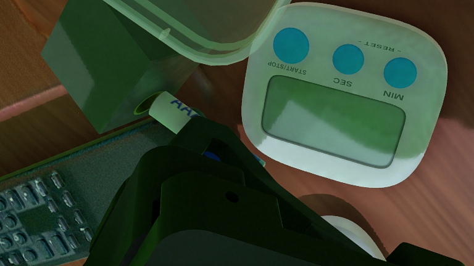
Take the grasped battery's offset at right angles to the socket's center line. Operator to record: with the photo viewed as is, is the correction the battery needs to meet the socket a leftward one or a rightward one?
Leftward
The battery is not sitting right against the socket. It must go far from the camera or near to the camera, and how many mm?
Far from the camera, by 2.1 mm.
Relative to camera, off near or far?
Near
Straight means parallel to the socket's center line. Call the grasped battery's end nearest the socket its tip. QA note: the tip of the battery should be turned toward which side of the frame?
Right
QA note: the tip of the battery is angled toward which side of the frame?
Left
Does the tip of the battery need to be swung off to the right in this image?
Yes.
